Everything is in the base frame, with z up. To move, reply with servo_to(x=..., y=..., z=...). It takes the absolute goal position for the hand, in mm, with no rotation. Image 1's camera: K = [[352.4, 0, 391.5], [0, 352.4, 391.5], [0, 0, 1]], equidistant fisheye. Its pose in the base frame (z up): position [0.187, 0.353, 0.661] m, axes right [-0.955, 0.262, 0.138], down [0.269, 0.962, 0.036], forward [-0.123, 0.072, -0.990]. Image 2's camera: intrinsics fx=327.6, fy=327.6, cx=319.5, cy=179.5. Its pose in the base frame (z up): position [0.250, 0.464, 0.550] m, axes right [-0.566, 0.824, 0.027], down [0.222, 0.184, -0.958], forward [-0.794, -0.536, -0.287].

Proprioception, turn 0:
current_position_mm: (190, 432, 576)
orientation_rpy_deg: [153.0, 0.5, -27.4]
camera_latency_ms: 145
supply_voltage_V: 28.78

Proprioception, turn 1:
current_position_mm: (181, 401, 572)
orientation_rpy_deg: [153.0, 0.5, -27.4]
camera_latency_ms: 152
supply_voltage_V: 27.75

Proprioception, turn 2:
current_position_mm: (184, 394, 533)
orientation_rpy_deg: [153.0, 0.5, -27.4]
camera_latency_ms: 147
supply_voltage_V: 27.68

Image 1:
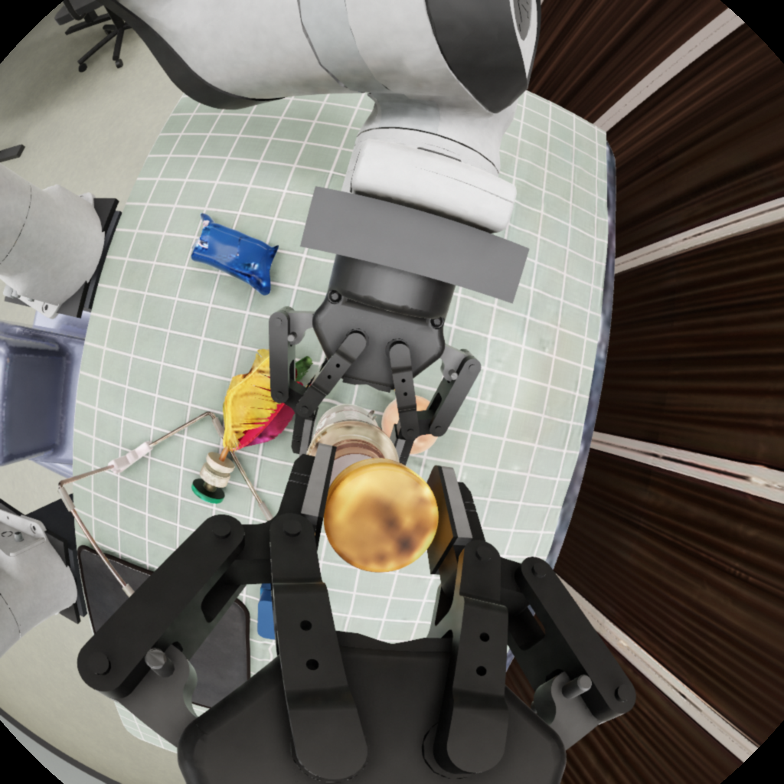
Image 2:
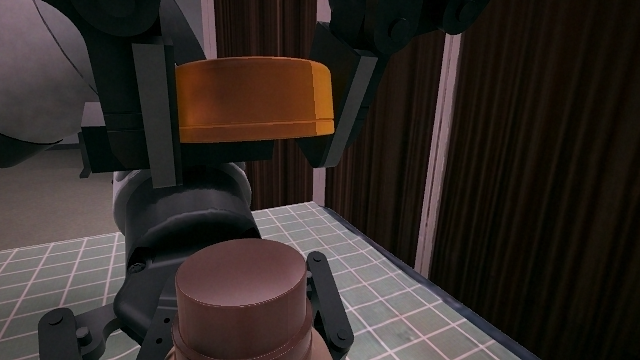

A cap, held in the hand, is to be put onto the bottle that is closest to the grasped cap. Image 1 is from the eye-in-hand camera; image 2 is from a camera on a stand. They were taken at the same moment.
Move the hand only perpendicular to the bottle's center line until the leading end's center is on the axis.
servo_to(x=191, y=394, z=533)
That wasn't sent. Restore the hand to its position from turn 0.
servo_to(x=190, y=432, z=576)
